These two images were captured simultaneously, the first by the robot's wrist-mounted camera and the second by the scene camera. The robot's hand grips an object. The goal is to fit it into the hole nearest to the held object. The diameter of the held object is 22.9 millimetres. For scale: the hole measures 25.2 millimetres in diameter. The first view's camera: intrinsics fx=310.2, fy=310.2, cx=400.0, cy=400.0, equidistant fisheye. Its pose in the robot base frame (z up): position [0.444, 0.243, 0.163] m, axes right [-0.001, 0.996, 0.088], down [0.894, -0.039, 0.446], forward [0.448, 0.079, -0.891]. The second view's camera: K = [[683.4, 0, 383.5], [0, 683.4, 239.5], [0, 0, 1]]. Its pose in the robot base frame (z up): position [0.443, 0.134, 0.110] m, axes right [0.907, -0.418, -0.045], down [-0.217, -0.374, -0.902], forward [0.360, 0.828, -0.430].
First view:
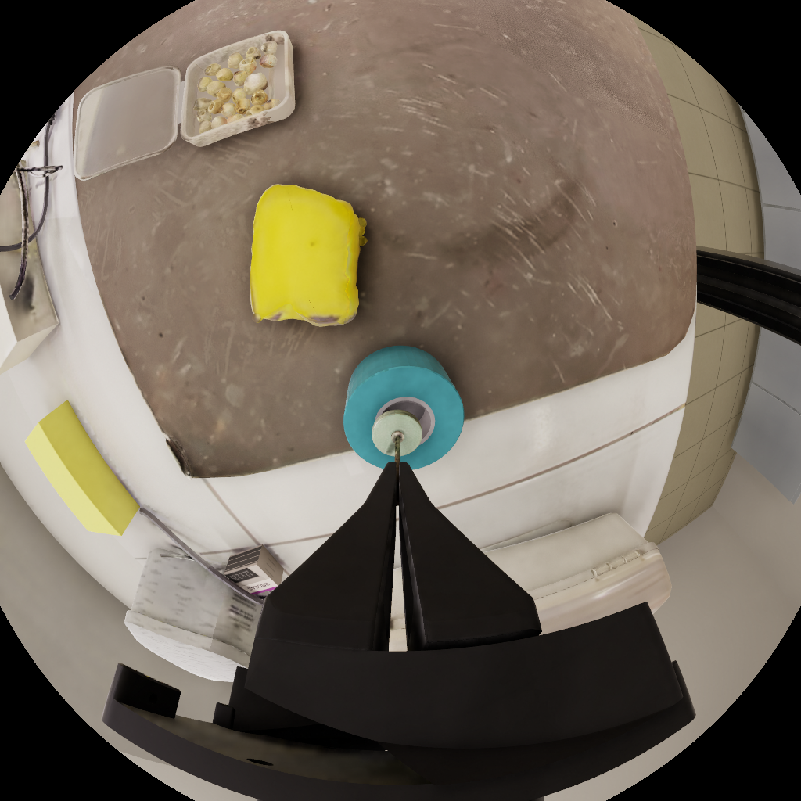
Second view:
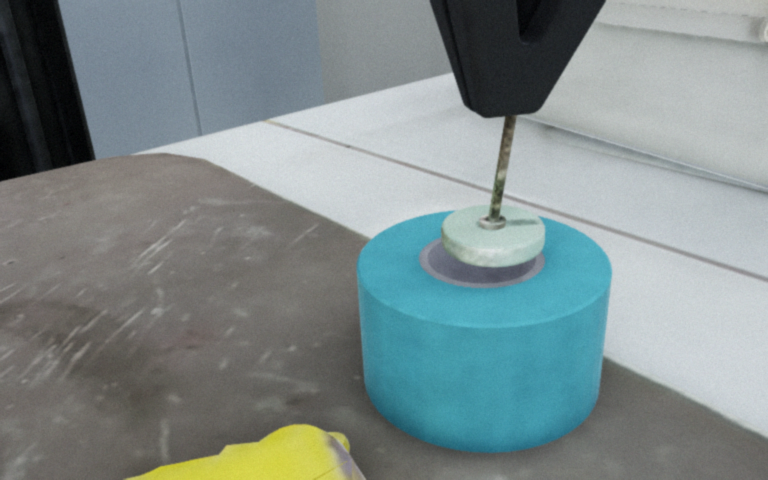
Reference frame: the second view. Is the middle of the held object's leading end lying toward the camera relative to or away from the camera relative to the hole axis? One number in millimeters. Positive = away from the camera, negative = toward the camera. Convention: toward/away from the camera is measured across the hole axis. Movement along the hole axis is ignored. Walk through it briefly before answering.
The second view: leading end at (492, 243), hole at (481, 257)
The first view: leading end at (396, 430), hole at (405, 424)
Let g be the gap along the axis, d the offset away from the second view's camera, and s the offset to the right in the second view
s ≈ 2.5 mm
In the second view it looks 3.2 mm out along the axis: 0.89 g + 0.45 d = 3.2
In the first view it looks -4.3 mm across the axis (right is positive): 0.73 d - 0.68 s = -4.3
Solving: g = 5.4 mm, d = -3.6 mm
Final answer: -3.6

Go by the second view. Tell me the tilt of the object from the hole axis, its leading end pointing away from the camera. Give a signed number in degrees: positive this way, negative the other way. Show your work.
If it were straight, the object would be seen about 64° from end-on
It's seen about 62° from end-on
Its back end leans 64 - 62 = 2° toward the camera, so its leading end points away from the camera
Final answer: 2

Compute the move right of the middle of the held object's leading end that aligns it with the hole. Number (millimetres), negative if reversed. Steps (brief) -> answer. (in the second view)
Leading end at (492, 243), hole at (481, 257)
Gap along the axis ≈ 5.4 mm
Pushed straight in, it lands at (491, 264)
Its miss has a component of 10.7 px right
Scale that way ≈ 4.35 px/mm
Offset = 10.7 / 4.35 = 2.5 mm
Final answer: -2.5

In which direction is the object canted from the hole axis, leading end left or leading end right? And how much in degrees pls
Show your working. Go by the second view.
Leading end at (492, 243)
20 mm back along its center line: (493, 160)
If it were straight, that would be at (494, 159)
The difference has a component of 0.6 px left
At about 4.74 px/mm, that's 0.6 / 4.74 = 0.1 mm
Its back end leans asin(0.1 / 20) = 0° that way
Final answer: 0°
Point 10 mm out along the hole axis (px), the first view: (407, 435)
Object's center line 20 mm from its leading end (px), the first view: (399, 455)
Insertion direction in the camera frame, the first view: [-0.09, -0.45, 0.89]
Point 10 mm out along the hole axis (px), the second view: (481, 218)
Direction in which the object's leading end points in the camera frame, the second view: [0.06, 0.89, 0.46]
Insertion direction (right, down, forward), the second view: [0.05, 0.90, 0.43]
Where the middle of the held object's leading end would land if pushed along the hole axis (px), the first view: (395, 424)

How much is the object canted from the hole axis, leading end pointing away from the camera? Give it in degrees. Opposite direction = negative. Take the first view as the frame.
2

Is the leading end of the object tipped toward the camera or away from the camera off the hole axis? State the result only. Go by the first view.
Away
